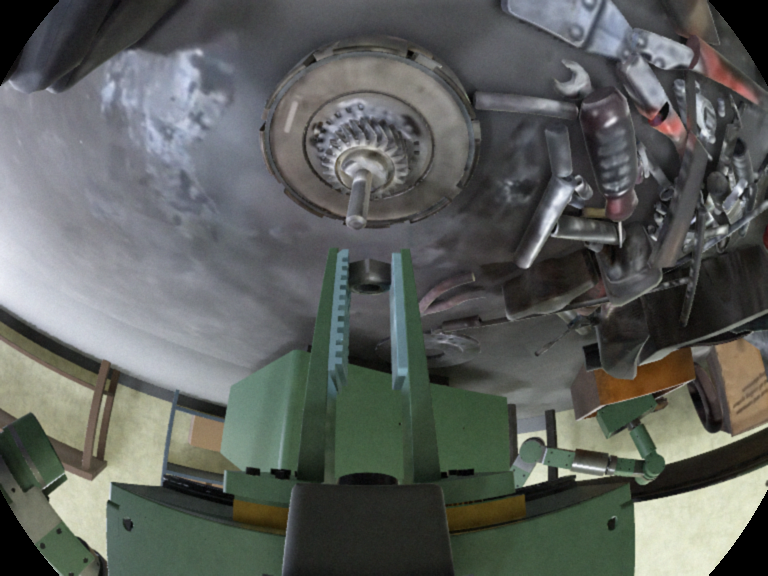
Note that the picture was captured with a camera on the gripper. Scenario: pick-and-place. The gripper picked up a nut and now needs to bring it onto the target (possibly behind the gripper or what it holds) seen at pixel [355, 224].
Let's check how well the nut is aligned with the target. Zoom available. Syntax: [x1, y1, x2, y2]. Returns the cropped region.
[330, 170, 460, 300]
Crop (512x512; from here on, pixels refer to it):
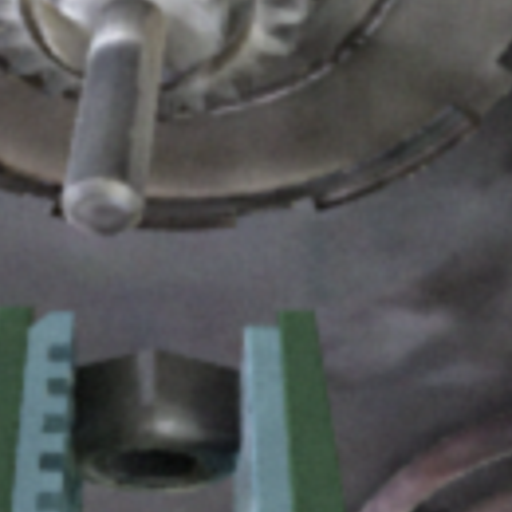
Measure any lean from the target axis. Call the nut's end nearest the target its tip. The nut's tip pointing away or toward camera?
toward
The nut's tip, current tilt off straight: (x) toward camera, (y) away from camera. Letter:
x
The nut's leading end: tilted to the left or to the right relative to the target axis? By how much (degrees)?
left, 5 degrees
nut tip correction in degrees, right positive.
5
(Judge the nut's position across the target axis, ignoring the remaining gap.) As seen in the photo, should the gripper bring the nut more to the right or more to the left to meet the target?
It should bring it more to the left.
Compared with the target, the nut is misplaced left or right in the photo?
Right
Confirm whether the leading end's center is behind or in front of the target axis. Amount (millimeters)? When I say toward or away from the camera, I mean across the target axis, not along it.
behind, 2.1 mm
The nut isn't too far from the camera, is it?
Yes, it is.
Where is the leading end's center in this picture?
(154, 389)
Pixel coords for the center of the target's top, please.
(101, 215)
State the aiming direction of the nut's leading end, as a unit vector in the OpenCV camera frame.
[-0.01, -0.94, 0.33]
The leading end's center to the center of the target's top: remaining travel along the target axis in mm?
20.7 mm
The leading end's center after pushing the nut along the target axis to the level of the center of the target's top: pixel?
(169, 236)
